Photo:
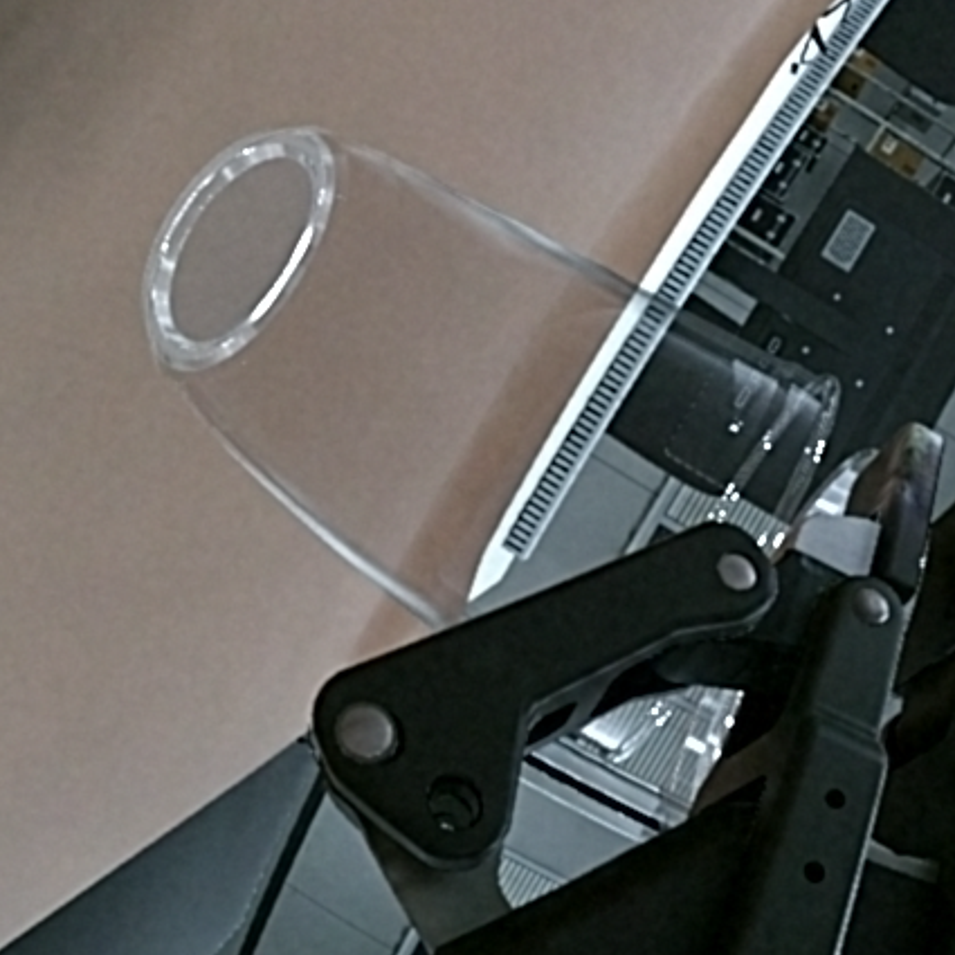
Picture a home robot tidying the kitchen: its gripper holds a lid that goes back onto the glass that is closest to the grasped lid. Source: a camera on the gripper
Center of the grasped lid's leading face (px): (761,644)
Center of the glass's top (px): (720,569)
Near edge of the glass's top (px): (759,581)
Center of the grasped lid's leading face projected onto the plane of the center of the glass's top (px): (696,608)

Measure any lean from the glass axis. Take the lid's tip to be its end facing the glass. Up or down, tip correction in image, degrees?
Up 2°

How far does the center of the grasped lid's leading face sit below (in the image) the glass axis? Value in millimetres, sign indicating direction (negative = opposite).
+10.2
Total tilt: 2°
